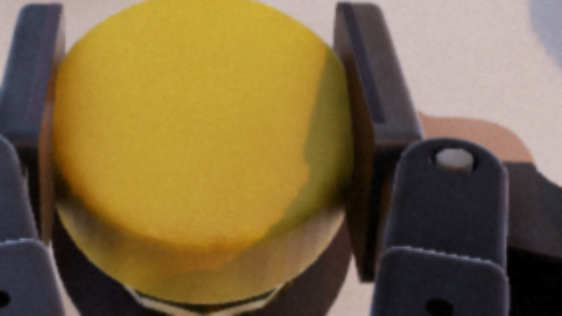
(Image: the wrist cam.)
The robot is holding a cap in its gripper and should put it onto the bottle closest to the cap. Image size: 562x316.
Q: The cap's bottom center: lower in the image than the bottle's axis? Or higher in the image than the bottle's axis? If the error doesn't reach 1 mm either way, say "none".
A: none

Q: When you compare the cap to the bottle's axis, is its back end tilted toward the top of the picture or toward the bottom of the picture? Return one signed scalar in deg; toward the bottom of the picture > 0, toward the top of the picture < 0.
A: -23

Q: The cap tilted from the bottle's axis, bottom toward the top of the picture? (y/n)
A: no

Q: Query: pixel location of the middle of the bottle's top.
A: (203, 186)

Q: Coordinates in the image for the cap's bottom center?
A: (199, 173)

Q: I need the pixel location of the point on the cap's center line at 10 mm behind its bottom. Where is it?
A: (201, 131)

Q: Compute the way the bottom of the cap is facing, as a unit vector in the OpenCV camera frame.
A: [0.00, 0.69, 0.72]

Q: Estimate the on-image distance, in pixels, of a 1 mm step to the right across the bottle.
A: 6.8

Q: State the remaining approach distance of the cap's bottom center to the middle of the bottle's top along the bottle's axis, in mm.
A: Hard to tell from nearly end-on: probably 0 to 15 mm. A side view would settle it.

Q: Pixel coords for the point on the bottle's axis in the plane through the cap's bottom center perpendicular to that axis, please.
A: (204, 175)

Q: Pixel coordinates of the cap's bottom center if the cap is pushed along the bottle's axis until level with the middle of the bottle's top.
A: (199, 184)
